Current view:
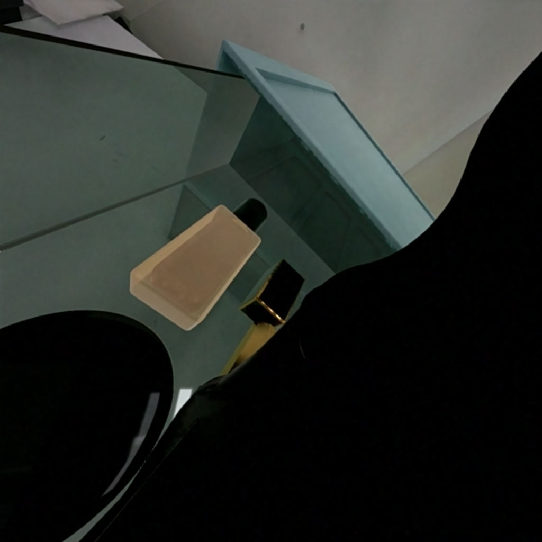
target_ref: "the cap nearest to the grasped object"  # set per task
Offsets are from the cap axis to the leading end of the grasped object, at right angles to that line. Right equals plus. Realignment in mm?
-7.1 mm
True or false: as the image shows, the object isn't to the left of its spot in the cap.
True
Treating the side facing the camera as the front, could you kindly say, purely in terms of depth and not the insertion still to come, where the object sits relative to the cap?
Behind it
